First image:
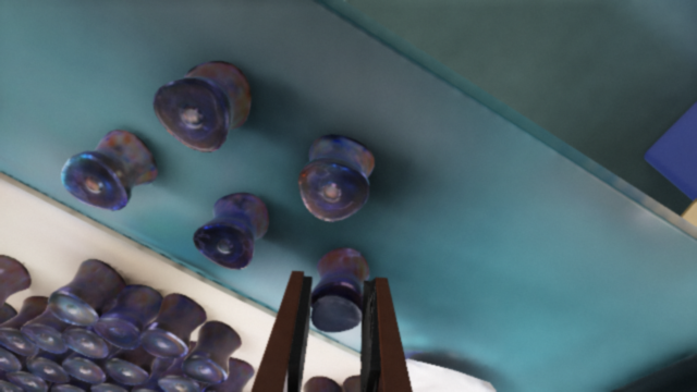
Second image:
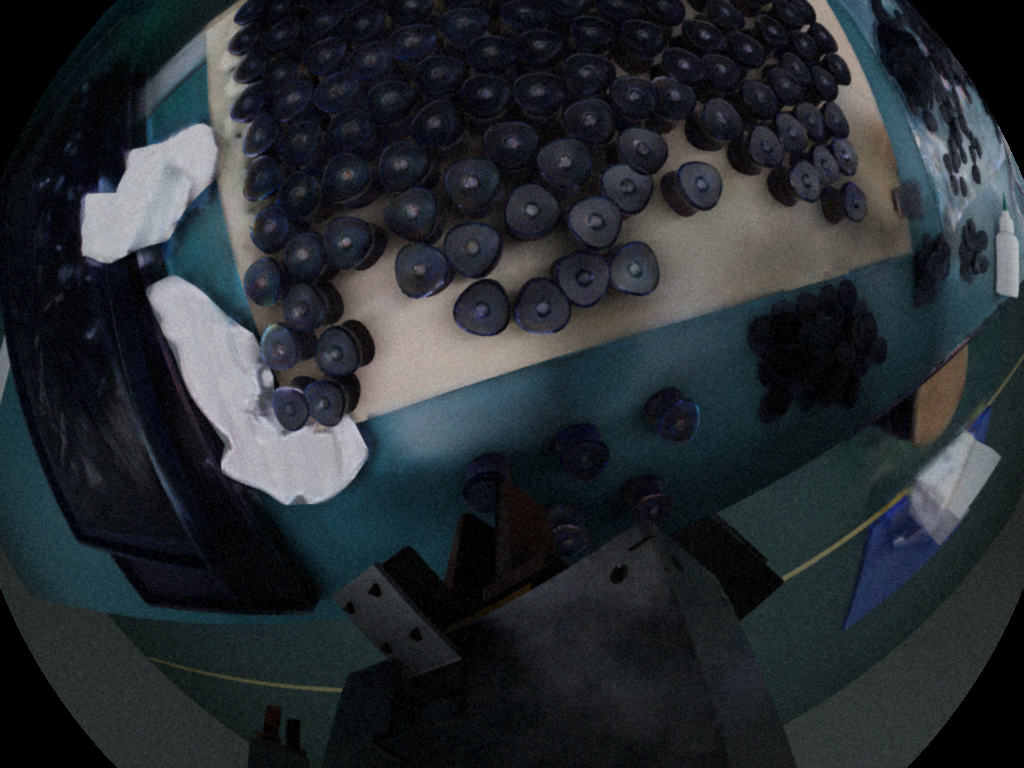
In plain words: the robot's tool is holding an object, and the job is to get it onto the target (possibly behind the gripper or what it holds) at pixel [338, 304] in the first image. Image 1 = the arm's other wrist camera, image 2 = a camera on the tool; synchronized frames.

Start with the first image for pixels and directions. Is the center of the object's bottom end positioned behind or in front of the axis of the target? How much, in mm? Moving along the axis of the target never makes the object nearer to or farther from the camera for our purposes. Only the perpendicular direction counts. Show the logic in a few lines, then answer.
The first image: leading end at (335,313), target at (338,304)
The second image: leading end at (487,497), target at (487,493)
Let g be the gap along the axis, d the offset away from the first image's camera, and s the offset to the right in the first image
s ≈ -0.4 mm
In the first image it looks 3.7 mm out along the axis: 0.77 g + 0.64 d = 3.7
In the second image it looks 2.2 mm out along the axis: 0.54 g - 0.55 d + 0.64 s = 2.2
Solving: g = 4.7 mm, d = 0.1 mm
So: Behind, 0.1 mm

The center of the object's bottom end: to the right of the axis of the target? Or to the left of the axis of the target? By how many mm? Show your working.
Leading end at (335,313), target at (338,304)
Gap along the axis ≈ 4.7 mm
Pushed straight on, it lands at (337,304)
Its miss has a component of 1.0 px to the left
Scale that way ≈ 2.51 px/mm
Offset = 1.0 / 2.51 = 0.4 mm
So: Left, 0.4 mm

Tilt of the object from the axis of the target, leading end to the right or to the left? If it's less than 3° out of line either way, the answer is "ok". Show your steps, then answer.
Leading end at (335,313)
10 mm back along its center line: (333,334)
If it were straight, that would be at (331,335)
The difference has a component of 2.3 px to the right
At about 2.74 px/mm, that's 2.3 / 2.74 = 0.8 mm
Its rear end leans asin(0.8 / 10) = 5° that way, so its leading end points to the left
So: Left
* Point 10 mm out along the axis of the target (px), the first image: (334,325)
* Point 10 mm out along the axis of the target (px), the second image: (486,504)
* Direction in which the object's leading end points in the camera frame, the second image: [0.01, -0.38, 0.92]
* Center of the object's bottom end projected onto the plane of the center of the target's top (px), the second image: (487,492)
